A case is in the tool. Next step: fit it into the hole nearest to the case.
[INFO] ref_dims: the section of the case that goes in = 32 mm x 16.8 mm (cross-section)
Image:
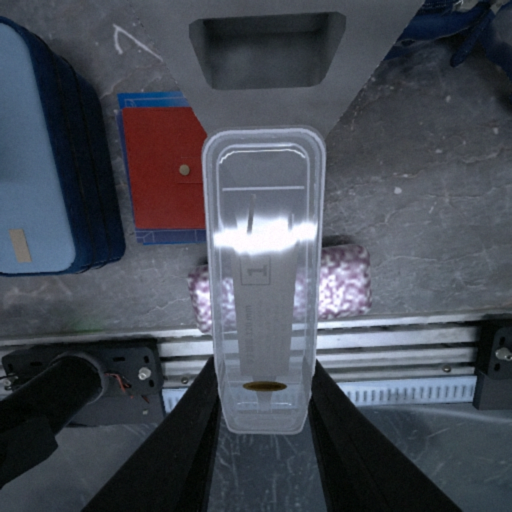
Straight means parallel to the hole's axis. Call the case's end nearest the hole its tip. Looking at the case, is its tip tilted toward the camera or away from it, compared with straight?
toward
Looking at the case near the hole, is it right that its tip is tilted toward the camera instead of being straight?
Yes
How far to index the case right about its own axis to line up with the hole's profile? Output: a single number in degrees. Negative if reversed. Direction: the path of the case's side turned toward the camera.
0
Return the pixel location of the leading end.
(262, 132)
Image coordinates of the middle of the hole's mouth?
(265, 59)
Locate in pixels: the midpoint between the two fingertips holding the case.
(263, 366)
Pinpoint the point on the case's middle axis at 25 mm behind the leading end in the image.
(263, 226)
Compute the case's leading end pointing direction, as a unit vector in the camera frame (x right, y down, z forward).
[-0.02, -0.92, -0.39]
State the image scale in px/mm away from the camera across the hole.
3.9
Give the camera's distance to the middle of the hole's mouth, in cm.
6.4 cm
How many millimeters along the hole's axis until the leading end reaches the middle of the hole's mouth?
16 mm
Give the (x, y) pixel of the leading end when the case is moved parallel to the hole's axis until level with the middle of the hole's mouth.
(262, 59)
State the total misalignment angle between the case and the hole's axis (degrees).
13
